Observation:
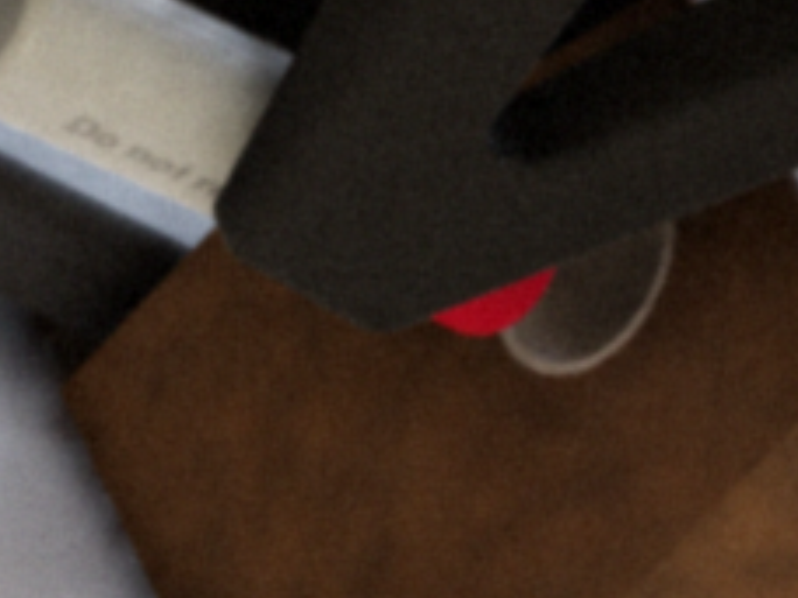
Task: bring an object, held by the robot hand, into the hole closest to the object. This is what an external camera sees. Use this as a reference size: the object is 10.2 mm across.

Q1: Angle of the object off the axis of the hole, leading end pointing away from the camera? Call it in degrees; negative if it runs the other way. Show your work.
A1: If it were straight, the object would be seen about 48° from end-on
It's seen about 47° from end-on
Its rear end leans 48 - 47 = 1° closer to the camera, so its leading end points farther from the camera
Answer: 1
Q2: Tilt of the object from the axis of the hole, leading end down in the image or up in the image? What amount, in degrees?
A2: 0 degrees
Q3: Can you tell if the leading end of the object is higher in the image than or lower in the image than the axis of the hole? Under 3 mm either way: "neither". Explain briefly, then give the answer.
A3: Leading end at (515, 259), hole at (583, 258)
Gap along the axis ≈ 4.7 mm
Pushed straight in, it lands at (570, 285)
Its miss has a component of 29.0 px down in the image
Scale that way ≈ 17.25 px/mm
Offset = 29.0 / 17.25 = 1.7 mm
Answer: neither
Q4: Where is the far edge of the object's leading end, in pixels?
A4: (462, 235)
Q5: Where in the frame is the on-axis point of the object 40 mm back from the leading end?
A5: (27, 30)
